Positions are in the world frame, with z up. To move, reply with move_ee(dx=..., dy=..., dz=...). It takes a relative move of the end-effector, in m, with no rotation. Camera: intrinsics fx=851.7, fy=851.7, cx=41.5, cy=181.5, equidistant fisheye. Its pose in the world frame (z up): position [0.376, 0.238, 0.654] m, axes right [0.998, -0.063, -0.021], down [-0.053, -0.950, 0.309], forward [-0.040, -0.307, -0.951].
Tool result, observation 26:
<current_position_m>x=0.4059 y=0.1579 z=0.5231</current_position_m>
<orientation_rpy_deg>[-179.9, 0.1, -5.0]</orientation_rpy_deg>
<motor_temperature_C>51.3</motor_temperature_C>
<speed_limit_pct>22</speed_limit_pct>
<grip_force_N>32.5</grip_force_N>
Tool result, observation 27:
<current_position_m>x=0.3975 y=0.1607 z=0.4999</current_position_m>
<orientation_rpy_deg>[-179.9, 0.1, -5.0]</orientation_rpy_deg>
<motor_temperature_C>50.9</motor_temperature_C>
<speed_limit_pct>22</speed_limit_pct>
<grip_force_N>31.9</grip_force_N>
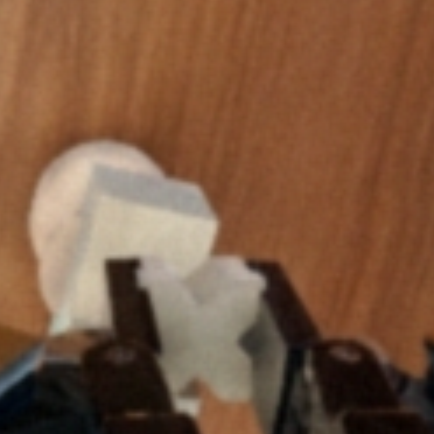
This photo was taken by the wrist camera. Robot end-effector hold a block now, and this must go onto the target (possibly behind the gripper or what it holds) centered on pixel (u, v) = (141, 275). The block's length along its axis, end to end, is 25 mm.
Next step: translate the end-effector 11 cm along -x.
move_ee(dx=-0.1100, dy=0.0000, dz=0.0000)
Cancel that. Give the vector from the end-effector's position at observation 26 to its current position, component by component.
x=-0.0084 y=0.0028 z=-0.0232
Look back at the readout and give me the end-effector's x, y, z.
x=0.3975 y=0.1607 z=0.4999
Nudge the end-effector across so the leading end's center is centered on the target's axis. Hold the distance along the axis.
move_ee(dx=-0.0062, dy=-0.0024, dz=0.0000)
